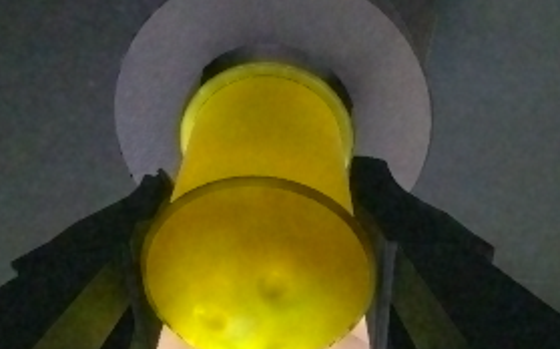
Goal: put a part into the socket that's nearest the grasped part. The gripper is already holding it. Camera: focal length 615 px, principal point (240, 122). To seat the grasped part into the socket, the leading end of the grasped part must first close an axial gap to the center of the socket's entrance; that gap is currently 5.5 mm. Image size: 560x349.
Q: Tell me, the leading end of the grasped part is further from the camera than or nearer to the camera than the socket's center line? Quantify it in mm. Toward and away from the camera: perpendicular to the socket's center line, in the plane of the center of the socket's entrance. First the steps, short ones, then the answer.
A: Leading end at (265, 140), socket at (267, 128)
Gap along the axis ≈ 5.5 mm
Pushed straight in, it lands at (268, 129)
Its miss has a component of 1.0 px further from the camera
Scale that way ≈ 4.39 px/mm
Offset = 1.0 / 4.39 = 0.2 mm
Final answer: 0.2 mm further
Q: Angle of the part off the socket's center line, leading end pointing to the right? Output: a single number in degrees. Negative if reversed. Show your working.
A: Leading end at (265, 140)
30 mm back along its center line: (259, 231)
If it were straight, that would be at (246, 219)
The difference has a component of 15.9 px to the right
At about 6.41 px/mm, that's 15.9 / 6.41 = 2.5 mm
Its tail end leans asin(2.5 / 30) = 5° that way, so its leading end points to the left
Final answer: -5
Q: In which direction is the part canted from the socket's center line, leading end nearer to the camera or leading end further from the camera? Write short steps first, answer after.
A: If it were straight, the part would be seen about 25° from end-on
It's seen about 28° from end-on
Its tail end leans 28 - 25 = 3° further from the camera, so its leading end points nearer to the camera
Final answer: Nearer
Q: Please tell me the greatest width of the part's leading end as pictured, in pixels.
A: 171
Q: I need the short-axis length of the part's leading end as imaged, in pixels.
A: 150
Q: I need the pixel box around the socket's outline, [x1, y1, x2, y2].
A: [182, 43, 356, 204]
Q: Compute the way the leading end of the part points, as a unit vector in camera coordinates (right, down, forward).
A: [0.07, -0.45, 0.89]
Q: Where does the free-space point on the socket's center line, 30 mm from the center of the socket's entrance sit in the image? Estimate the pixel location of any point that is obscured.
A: (249, 200)
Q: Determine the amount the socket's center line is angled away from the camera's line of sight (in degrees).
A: 24
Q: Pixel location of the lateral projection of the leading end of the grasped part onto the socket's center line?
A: (264, 139)
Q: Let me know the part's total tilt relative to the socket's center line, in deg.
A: 6
